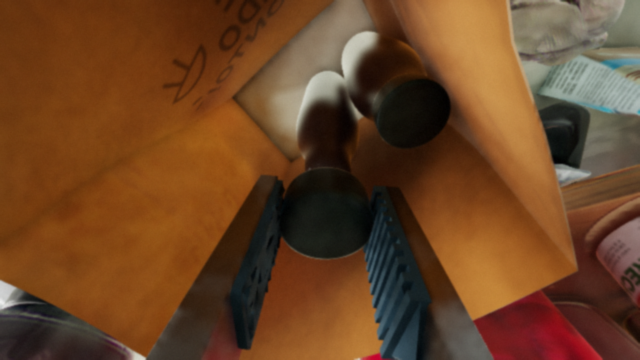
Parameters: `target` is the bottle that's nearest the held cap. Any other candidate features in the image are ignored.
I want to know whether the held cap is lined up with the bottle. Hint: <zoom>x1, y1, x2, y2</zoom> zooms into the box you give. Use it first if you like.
<zoom>220, 10, 440, 230</zoom>
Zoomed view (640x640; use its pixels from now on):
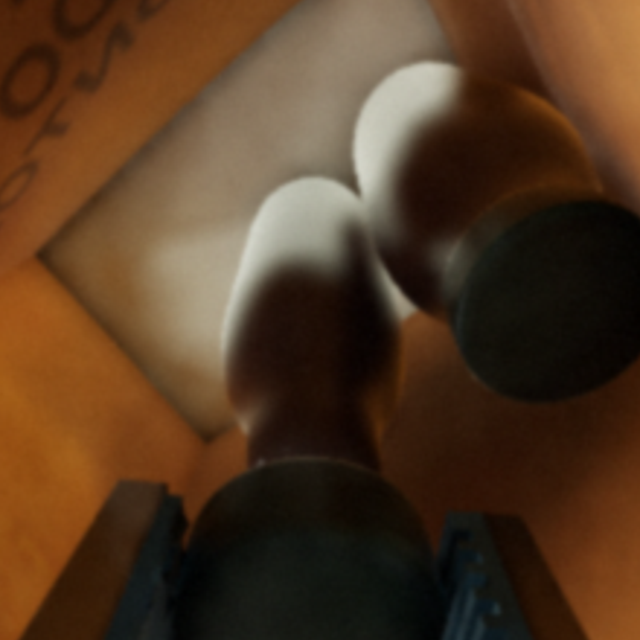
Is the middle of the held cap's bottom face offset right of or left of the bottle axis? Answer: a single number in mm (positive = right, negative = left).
-0.6
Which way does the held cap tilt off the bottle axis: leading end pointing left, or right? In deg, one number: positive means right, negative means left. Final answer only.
-1.0
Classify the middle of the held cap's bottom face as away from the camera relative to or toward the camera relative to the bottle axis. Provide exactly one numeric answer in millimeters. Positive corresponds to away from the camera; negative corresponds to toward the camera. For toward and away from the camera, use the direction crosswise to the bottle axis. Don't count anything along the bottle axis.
-13.9
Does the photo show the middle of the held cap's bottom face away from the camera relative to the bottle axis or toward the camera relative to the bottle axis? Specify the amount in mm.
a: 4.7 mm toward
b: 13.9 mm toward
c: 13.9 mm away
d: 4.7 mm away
b
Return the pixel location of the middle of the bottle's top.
[312, 493]
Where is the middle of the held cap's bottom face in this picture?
[308, 557]
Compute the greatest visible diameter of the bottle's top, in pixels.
114 px
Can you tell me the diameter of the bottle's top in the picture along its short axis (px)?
92 px
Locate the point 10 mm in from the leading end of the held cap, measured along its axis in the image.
[309, 611]
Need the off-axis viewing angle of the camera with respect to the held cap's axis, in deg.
40.0°
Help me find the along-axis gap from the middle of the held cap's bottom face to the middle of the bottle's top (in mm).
33.9 mm
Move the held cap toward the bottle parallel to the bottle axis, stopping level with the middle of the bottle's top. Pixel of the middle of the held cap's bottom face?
[310, 428]
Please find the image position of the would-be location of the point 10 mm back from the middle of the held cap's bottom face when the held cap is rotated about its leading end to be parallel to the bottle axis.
[307, 612]
